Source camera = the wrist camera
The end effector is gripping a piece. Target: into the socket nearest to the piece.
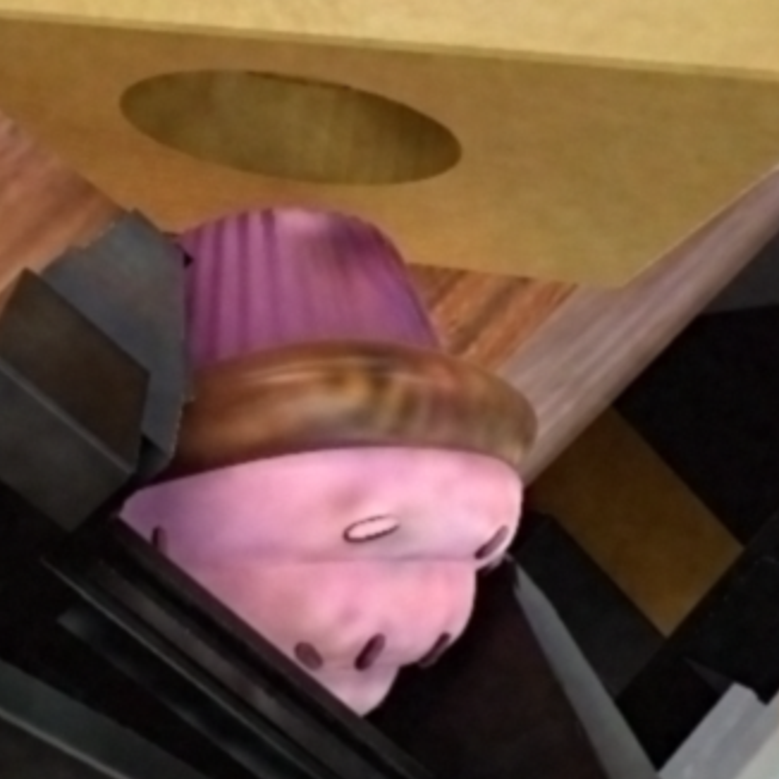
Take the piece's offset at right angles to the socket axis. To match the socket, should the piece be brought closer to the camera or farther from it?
Closer
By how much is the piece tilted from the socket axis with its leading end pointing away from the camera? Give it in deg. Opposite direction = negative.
16.6
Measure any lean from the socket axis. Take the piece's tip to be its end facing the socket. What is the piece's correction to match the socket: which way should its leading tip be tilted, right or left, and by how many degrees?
Right, 13.3 degrees
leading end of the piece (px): [270, 262]
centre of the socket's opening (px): [288, 136]
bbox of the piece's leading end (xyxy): [143, 200, 396, 311]
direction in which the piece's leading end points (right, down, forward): [-0.08, -0.93, 0.37]
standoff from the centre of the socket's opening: 14.0 mm
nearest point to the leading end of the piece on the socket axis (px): [269, 253]
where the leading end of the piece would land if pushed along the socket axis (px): [288, 152]
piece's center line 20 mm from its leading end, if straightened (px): [244, 425]
